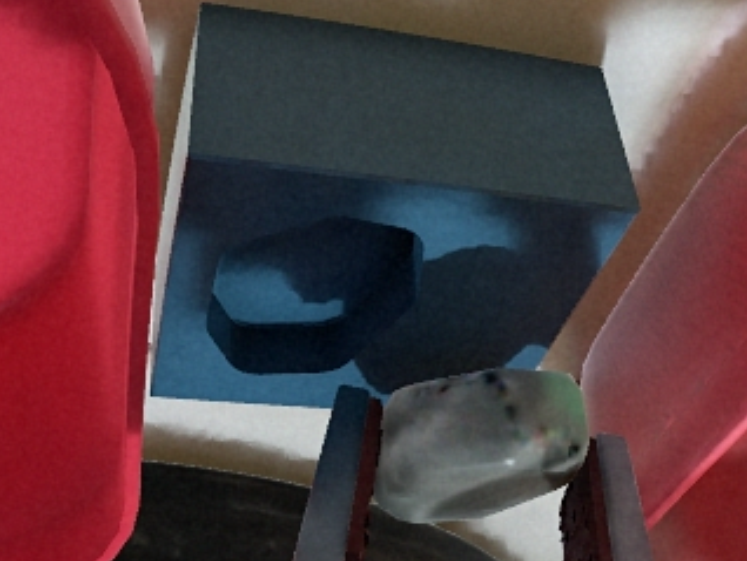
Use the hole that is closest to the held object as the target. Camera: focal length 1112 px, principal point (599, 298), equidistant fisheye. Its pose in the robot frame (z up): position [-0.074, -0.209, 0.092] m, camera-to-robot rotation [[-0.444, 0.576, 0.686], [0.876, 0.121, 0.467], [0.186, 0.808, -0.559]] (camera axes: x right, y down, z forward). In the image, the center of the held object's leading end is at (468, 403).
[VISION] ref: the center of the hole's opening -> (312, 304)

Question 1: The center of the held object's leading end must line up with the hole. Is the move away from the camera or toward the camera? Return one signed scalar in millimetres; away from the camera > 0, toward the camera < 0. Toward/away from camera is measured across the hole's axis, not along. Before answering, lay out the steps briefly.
Leading end at (468, 403), hole at (312, 304)
Gap along the axis ≈ 13.8 mm
Pushed straight in, it lands at (459, 337)
Its miss has a component of 47.4 px away from the camera
Scale that way ≈ 3.26 px/mm
Offset = 47.4 / 3.26 = 14.5 mm
Answer: -14.5
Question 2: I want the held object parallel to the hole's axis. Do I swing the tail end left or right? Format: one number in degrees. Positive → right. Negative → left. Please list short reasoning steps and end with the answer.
Leading end at (468, 403)
10 mm back along its center line: (474, 459)
If it were straight, that would be at (476, 454)
The difference has a component of 1.9 px left
At about 5.88 px/mm, that's 1.9 / 5.88 = 0.3 mm
Its tail end leans asin(0.3 / 10) = 2° that way, so its leading end points right
Answer: 2
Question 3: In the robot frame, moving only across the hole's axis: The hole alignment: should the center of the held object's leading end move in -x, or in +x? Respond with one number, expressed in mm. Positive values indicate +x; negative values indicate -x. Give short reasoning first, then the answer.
Move right ≈ -24.8 mm, along [-0.36, 0.93, 0.00]
Move away from the camera ≈ -14.5 mm, along [0.93, 0.36, 0.00]
x: -24.8 × -0.36 + -14.5 × 0.93 = -4.6 mm
Answer: -4.6
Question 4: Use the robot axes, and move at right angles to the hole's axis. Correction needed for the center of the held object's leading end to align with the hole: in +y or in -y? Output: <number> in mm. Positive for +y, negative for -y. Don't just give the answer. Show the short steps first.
Move right ≈ -24.8 mm, along [-0.36, 0.93, 0.00]
Move away from the camera ≈ -14.5 mm, along [0.93, 0.36, 0.00]
y: -24.8 × 0.93 + -14.5 × 0.36 = -28.3 mm
Answer: -28.3
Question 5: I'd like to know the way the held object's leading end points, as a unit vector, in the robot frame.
[-0.20, -0.04, -0.98]
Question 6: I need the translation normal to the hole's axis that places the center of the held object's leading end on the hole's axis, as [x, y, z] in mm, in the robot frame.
[-4.6, -28.4, 0.0]
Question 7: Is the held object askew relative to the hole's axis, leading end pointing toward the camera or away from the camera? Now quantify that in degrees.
toward, 12 degrees
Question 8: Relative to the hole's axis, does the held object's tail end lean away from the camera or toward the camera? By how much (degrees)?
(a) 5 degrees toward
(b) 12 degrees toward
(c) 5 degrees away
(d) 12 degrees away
d
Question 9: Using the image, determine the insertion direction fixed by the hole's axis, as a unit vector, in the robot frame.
[0.00, 0.00, -1.00]
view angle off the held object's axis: 72 degrees
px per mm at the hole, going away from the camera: 3.5
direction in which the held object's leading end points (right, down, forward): [-0.13, -0.91, 0.39]
